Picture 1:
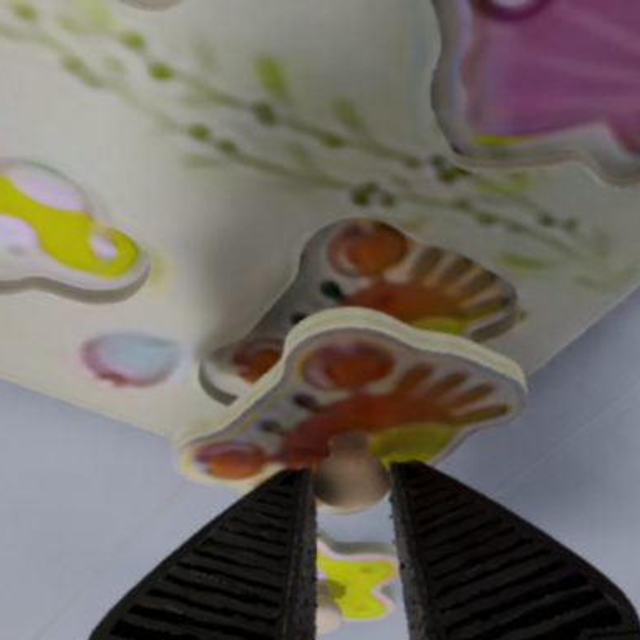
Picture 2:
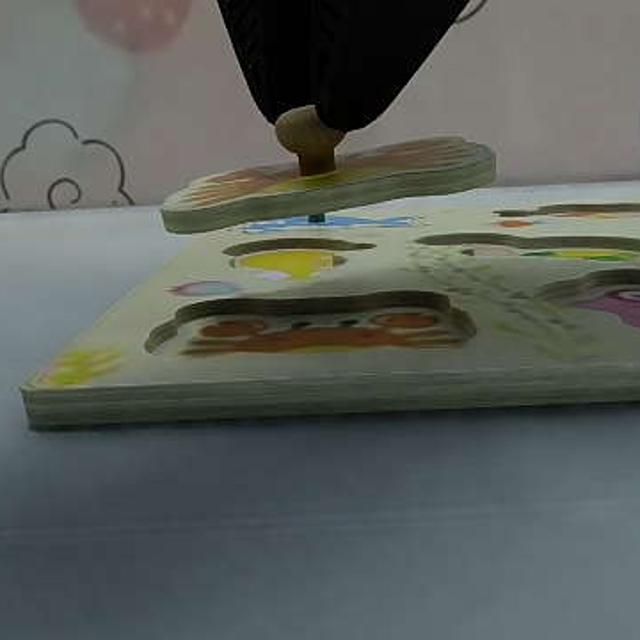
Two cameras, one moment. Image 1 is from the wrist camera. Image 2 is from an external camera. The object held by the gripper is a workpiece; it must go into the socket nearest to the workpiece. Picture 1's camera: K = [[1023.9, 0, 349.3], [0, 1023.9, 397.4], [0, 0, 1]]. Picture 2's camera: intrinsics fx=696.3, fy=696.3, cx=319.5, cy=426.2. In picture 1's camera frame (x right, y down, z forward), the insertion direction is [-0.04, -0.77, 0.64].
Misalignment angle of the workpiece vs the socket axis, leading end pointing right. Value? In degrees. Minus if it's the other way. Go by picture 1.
-0.3
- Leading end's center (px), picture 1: (340, 417)
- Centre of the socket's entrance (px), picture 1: (352, 346)
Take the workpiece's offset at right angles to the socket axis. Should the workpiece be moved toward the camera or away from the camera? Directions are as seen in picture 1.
away from the camera
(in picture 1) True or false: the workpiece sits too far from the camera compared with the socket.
False
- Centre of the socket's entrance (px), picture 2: (311, 319)
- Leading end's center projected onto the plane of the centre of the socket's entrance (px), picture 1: (336, 321)
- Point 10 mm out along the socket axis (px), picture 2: (308, 267)
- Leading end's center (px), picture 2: (326, 190)
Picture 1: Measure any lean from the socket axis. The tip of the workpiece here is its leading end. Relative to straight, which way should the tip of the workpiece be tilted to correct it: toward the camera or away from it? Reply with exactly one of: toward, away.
away
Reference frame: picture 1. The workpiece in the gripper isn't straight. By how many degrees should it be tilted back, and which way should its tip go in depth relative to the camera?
7.8°, tip away from the camera
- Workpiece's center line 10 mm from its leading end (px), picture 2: (318, 133)
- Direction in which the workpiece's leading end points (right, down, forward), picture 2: [0.16, 0.87, 0.46]
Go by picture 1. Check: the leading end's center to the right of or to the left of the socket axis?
Left
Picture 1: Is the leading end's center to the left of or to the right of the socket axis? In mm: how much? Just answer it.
2.9 mm left
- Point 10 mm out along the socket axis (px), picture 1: (355, 386)
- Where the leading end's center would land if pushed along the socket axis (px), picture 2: (332, 310)
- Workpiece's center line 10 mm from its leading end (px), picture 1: (343, 468)
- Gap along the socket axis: 23.0 mm
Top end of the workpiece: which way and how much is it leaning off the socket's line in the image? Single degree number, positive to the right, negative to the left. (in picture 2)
-6.2°
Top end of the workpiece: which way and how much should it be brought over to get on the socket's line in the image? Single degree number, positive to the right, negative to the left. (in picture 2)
6.2°
